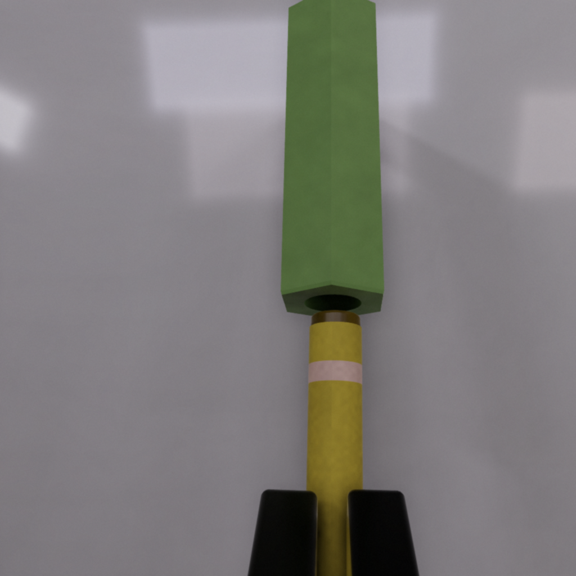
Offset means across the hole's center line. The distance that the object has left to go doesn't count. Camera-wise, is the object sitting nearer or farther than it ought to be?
nearer

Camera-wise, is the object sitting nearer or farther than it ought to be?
nearer

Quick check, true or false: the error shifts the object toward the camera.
True
